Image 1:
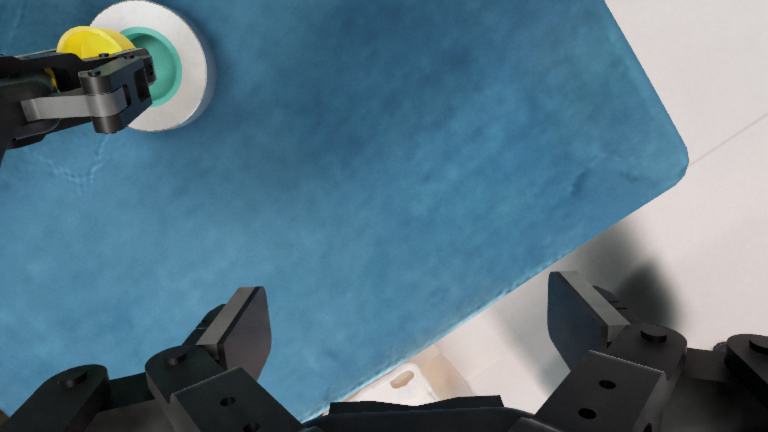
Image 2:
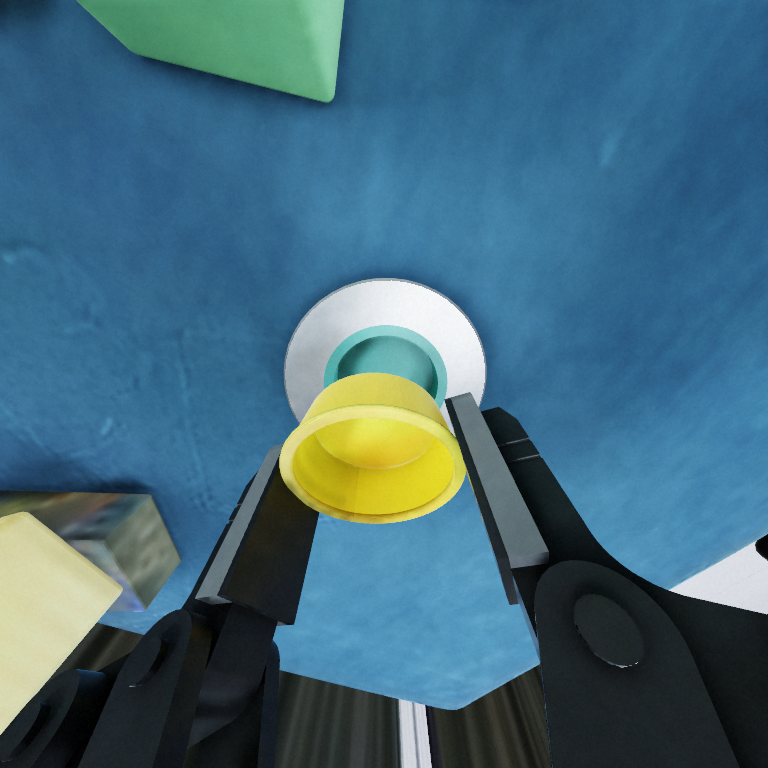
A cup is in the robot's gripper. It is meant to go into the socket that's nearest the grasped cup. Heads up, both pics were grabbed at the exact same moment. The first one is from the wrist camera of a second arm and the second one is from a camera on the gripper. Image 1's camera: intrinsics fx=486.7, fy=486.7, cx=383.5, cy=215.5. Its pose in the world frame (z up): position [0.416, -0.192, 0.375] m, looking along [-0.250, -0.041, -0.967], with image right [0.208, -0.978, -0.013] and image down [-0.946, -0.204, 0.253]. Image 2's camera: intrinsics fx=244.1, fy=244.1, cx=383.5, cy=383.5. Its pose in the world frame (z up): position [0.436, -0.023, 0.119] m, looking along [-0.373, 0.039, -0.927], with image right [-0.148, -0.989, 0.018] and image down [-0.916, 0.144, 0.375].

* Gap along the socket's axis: 32.1 mm
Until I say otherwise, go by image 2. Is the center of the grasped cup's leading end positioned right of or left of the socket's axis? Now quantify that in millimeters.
Left, 4.1 mm
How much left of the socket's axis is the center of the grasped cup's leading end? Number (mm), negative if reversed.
+4.1
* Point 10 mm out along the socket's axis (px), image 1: (136, 67)
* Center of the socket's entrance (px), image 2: (385, 387)
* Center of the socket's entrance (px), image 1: (143, 67)
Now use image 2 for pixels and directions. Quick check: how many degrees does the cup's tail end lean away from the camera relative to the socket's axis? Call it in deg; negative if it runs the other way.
+13
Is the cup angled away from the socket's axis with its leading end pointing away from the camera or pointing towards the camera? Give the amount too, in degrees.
Towards, 13 deg
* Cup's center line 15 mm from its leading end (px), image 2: (373, 466)
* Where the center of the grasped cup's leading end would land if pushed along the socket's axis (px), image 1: (137, 65)
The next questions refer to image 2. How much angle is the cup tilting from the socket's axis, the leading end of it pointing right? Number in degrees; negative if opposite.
+1
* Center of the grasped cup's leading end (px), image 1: (112, 63)
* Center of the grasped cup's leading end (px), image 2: (375, 426)
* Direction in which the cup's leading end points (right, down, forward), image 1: [0.11, -0.44, 0.89]
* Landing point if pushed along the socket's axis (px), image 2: (376, 387)
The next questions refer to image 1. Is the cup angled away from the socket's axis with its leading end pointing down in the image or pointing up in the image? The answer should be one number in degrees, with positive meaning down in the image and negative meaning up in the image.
-12
